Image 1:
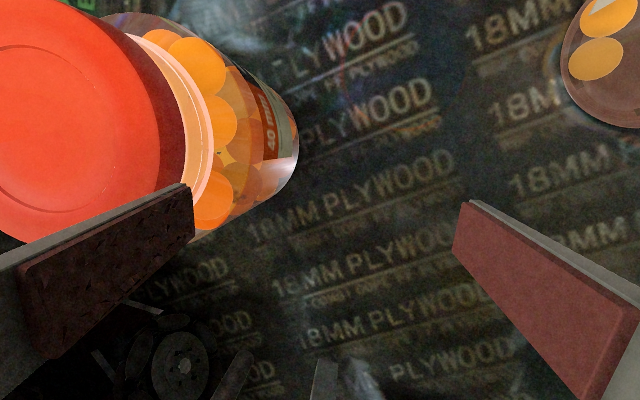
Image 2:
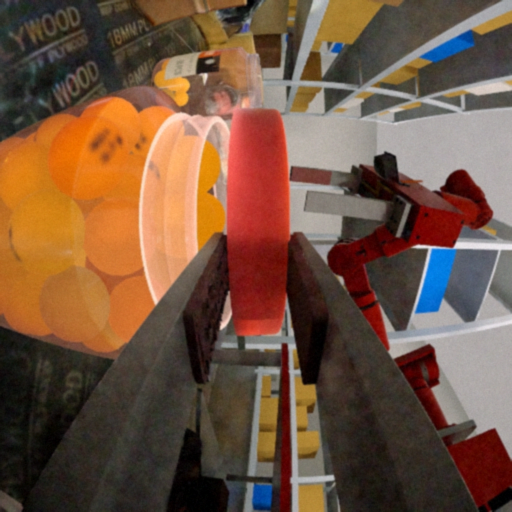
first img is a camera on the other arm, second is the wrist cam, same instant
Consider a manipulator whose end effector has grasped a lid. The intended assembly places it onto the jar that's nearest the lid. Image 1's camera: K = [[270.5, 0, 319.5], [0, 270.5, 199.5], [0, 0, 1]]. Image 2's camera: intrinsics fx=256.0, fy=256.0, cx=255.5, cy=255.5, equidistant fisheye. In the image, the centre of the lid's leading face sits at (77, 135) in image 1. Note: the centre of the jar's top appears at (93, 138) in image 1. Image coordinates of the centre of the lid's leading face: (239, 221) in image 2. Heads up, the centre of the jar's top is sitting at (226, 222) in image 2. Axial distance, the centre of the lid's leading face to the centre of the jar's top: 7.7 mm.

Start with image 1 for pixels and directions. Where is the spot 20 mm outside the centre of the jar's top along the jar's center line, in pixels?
(57, 136)

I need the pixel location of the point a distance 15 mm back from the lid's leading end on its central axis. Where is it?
(50, 134)

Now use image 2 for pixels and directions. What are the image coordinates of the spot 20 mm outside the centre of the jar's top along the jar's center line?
(260, 222)

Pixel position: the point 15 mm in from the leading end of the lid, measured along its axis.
(265, 221)

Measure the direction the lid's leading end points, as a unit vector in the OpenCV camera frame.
[-1.00, 0.00, 0.00]

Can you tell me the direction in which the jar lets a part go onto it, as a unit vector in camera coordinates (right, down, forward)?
[-1.00, 0.00, 0.07]

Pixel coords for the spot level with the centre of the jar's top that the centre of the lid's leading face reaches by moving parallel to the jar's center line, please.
(225, 222)

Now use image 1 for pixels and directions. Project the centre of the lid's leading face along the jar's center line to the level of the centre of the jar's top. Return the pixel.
(90, 135)

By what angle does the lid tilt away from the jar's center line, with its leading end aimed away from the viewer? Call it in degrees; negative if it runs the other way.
4

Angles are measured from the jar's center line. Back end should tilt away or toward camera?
away

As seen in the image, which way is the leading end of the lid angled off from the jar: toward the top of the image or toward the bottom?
top

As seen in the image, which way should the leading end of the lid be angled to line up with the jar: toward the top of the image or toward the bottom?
bottom

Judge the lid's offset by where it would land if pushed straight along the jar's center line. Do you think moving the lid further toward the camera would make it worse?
No

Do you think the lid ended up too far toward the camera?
No

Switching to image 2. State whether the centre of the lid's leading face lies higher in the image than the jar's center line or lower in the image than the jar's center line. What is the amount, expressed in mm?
0.4 mm higher
